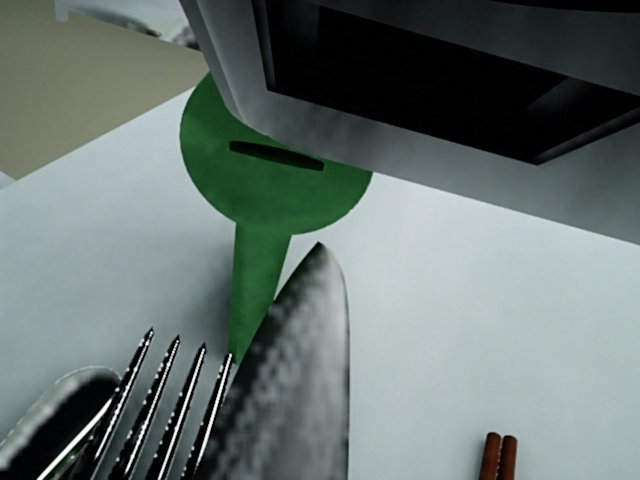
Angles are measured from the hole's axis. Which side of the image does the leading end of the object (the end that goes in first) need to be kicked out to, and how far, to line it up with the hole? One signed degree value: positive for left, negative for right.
2°
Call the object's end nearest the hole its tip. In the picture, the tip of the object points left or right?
right
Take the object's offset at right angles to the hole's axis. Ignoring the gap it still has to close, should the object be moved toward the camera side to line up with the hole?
Yes
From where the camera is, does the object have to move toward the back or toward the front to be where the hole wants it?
front
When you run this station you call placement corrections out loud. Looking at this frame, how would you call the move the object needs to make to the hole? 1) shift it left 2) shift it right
1
